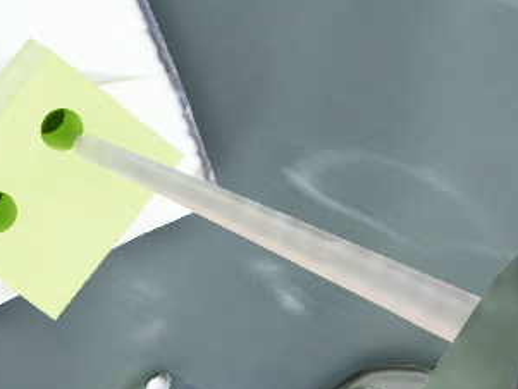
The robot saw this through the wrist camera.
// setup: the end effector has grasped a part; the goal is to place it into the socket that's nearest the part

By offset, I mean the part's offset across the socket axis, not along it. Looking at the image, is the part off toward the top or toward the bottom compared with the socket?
It's off toward the bottom of the image.
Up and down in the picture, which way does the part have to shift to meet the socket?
Up
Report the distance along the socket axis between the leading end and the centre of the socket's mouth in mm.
Can't tell exactly when looking along the axis: probably 0 to 29 mm. A look from the side would settle it.
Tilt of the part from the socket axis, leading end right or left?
left
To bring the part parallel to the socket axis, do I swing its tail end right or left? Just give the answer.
left
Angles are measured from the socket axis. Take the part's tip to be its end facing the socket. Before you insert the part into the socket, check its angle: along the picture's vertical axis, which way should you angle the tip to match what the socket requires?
Up
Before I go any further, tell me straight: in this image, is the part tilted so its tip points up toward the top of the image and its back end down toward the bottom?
No
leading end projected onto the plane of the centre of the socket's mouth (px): (77, 139)
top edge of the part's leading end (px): (84, 133)
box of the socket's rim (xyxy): [40, 108, 83, 151]
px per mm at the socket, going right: 4.7
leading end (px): (84, 145)
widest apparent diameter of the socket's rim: 44 px
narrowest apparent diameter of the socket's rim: 42 px
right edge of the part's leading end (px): (96, 145)
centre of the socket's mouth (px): (62, 129)
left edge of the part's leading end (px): (72, 146)
